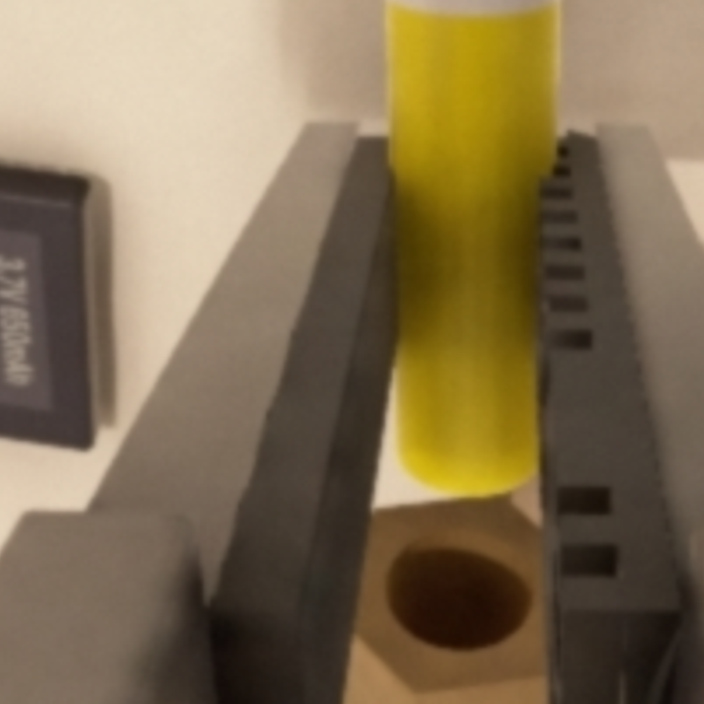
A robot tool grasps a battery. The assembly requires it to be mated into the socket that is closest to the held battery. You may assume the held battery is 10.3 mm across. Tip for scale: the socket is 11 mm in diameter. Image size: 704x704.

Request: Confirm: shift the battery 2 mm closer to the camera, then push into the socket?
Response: No. Swing the battery's tail end 4 degrees right and 17 degrees closer to the camera, pivoting on its leading end. Then make that move, and slide it straight in.
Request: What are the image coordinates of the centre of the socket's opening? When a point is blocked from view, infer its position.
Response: (459, 588)
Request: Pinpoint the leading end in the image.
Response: (471, 463)
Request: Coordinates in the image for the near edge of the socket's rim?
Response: (454, 650)
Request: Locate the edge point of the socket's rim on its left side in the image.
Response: (385, 582)
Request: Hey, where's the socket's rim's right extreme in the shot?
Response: (534, 594)
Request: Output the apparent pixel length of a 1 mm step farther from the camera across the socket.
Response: 11.0
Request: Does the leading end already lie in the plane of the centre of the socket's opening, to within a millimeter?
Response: no
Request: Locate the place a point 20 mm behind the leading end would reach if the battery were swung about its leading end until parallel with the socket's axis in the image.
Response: (490, 241)
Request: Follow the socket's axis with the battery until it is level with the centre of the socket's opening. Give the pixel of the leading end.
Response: (463, 564)
